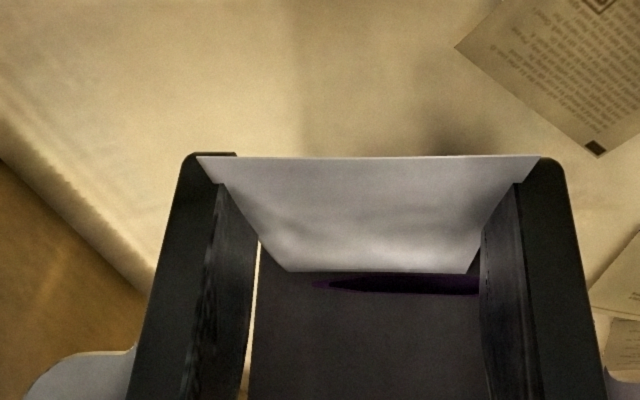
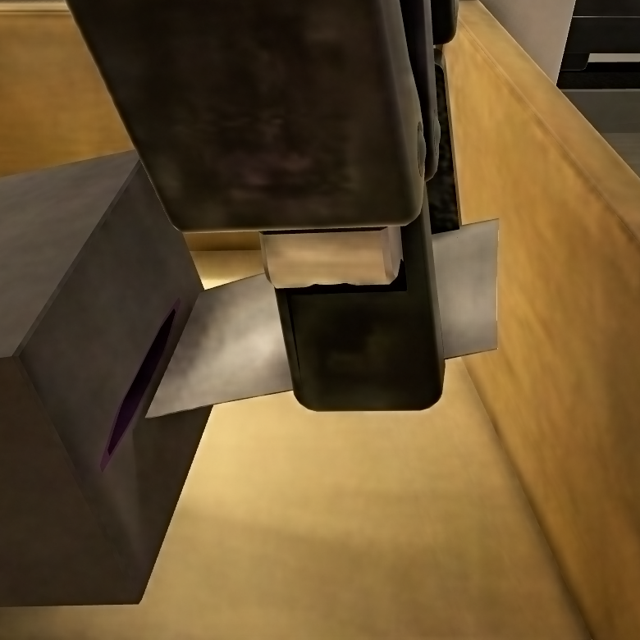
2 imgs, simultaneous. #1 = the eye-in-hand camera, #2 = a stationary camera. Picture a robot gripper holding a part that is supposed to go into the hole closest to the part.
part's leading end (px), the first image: (374, 272)
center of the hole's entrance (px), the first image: (419, 284)
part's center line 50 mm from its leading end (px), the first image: (360, 186)
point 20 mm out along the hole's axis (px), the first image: (428, 253)
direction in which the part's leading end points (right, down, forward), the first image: [0.13, 0.34, 0.93]
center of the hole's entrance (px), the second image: (144, 375)
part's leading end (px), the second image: (172, 351)
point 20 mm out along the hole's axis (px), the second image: (252, 363)
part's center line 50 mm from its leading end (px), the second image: (445, 285)
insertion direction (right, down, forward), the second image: [-0.91, 0.15, 0.38]
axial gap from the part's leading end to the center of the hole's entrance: 0.2 cm
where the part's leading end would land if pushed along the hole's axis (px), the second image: (164, 352)
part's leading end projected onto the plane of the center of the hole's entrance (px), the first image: (374, 274)
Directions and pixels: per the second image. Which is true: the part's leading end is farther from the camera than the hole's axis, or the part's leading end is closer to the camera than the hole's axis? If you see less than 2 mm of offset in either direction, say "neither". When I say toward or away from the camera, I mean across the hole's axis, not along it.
farther
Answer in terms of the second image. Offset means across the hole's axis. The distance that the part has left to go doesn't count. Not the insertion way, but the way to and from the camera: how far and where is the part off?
9 mm too far from the camera
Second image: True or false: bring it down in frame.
True
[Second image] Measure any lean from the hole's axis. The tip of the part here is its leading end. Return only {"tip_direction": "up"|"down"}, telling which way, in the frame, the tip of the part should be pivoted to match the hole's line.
{"tip_direction": "up"}
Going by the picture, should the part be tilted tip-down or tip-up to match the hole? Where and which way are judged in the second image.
tip-up
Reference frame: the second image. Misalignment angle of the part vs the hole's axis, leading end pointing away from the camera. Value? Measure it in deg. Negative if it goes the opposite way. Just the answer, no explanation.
1
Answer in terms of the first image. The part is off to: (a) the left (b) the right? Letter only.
a
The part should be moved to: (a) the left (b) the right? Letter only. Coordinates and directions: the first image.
b
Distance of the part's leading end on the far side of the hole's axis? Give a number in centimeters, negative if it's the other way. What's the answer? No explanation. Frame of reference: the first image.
0.1
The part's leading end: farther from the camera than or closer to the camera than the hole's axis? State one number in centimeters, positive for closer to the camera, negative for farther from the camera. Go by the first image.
-0.1
